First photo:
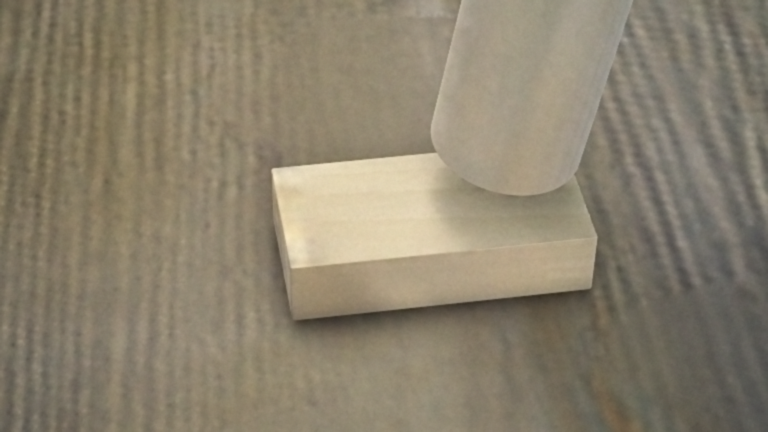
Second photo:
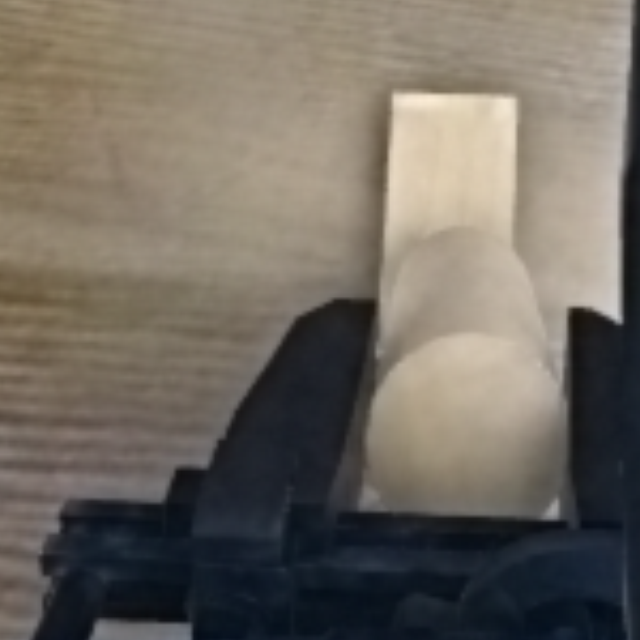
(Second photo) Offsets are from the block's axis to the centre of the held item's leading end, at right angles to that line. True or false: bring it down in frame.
False
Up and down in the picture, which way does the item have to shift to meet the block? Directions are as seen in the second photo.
Up
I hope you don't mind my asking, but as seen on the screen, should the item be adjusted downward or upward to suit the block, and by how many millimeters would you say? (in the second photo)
Upward, 15 mm
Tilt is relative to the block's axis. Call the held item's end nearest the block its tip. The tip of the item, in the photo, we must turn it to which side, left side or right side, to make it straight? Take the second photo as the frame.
left
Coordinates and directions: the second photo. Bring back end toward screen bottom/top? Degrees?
Toward screen top, 8°
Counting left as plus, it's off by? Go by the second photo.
-2 mm
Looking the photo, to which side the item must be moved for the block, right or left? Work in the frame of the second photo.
Left
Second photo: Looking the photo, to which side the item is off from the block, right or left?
Right
